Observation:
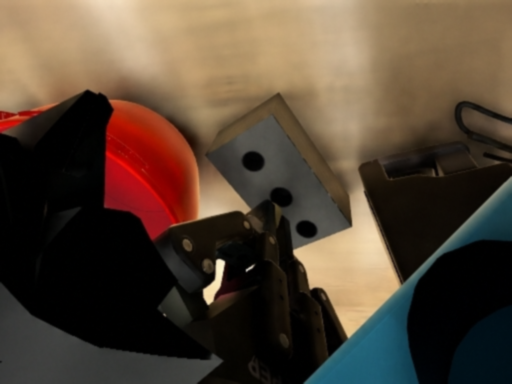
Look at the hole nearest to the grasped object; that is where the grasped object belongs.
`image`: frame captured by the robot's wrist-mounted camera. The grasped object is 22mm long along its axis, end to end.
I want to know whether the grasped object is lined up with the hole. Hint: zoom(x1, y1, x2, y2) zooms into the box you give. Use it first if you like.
zoom(220, 140, 320, 240)
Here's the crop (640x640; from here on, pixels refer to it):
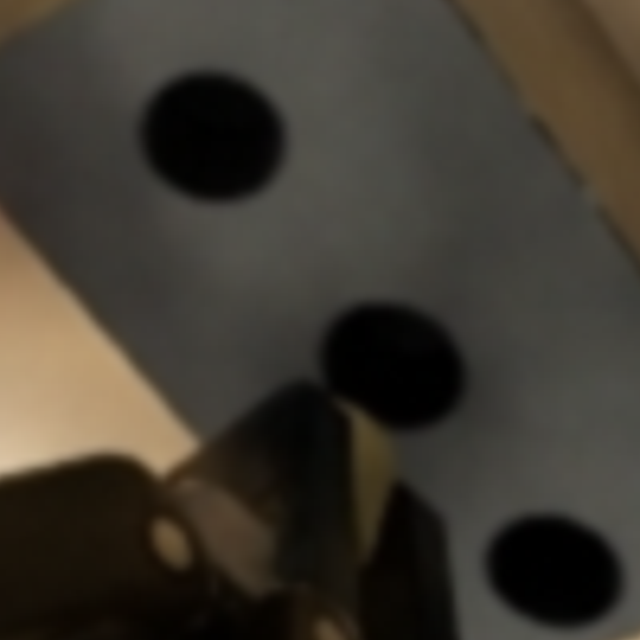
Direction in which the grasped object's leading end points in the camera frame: [0.27, -0.65, 0.71]
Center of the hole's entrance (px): (392, 367)
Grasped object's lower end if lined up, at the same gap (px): (386, 404)
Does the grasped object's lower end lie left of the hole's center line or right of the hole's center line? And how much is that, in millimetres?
4 mm left
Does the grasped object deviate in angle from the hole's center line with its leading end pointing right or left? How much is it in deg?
6° right
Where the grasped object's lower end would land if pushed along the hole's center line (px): (342, 404)
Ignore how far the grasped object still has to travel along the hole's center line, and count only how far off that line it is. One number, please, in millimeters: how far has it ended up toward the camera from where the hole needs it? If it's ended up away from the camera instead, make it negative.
-6 mm
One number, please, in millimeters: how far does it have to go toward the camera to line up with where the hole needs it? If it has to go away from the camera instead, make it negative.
+6 mm
